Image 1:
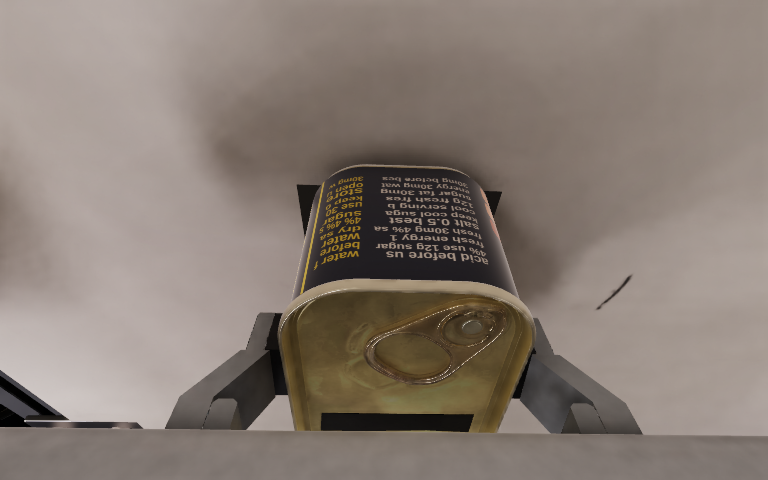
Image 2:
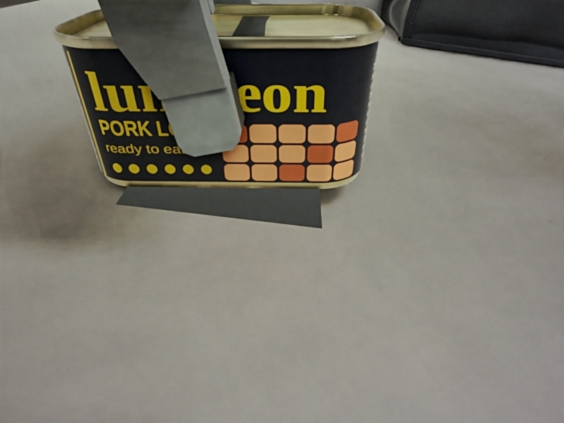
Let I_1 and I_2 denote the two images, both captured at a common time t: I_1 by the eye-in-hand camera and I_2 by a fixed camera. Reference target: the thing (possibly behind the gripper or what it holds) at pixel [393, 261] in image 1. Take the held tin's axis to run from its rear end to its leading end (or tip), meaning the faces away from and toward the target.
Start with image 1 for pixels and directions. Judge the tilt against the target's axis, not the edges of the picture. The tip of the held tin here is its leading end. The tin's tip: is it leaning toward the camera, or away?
away
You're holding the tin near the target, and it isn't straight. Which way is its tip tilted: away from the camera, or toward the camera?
away
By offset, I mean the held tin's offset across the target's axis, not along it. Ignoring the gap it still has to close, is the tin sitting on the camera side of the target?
No
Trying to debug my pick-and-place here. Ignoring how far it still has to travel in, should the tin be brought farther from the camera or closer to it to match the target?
Closer
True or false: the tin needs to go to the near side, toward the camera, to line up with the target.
True
